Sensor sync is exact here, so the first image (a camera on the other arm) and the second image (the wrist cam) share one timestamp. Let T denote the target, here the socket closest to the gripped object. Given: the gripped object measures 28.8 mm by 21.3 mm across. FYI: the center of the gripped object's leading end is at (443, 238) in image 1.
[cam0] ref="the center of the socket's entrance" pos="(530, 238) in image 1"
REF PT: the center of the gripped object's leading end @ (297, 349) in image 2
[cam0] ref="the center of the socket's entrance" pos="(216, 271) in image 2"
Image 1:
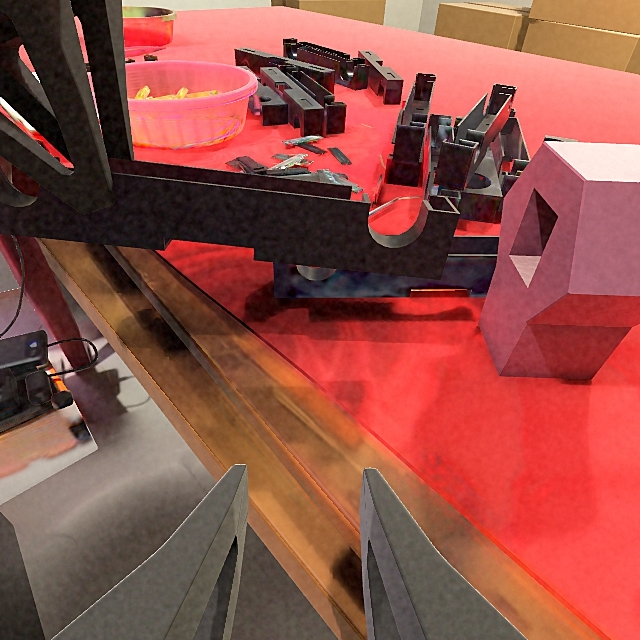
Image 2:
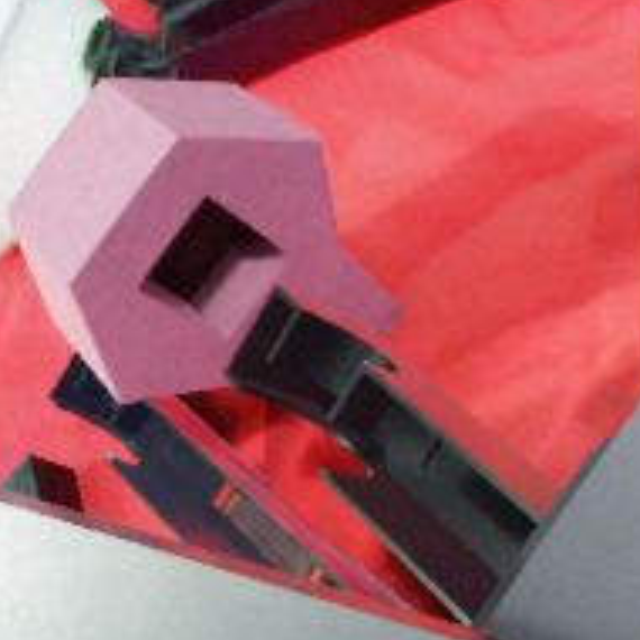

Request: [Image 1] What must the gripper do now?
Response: Swing the gripped object's back end 4° down in the image and 3° away from the camera, pivoting on its leading end. Roll it 8° clockwise, as seen from its back end. Move the gripped object 2.1 mm toward the camera. Then guide it straight in.

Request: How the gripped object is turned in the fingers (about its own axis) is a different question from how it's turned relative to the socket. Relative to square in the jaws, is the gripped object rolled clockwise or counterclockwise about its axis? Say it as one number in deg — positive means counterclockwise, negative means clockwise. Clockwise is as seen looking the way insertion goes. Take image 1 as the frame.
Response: 1
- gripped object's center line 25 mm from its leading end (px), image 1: (385, 231)
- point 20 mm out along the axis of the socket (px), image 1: (483, 236)
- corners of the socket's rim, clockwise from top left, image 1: (534, 187), (558, 216), (527, 288), (508, 255)
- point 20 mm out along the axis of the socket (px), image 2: (257, 308)
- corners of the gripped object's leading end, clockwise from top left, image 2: (275, 284), (368, 326), (317, 407), (222, 374)
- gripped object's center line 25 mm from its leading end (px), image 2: (356, 403)
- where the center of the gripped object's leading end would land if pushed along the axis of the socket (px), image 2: (219, 278)
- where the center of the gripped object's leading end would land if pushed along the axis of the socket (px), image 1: (528, 241)
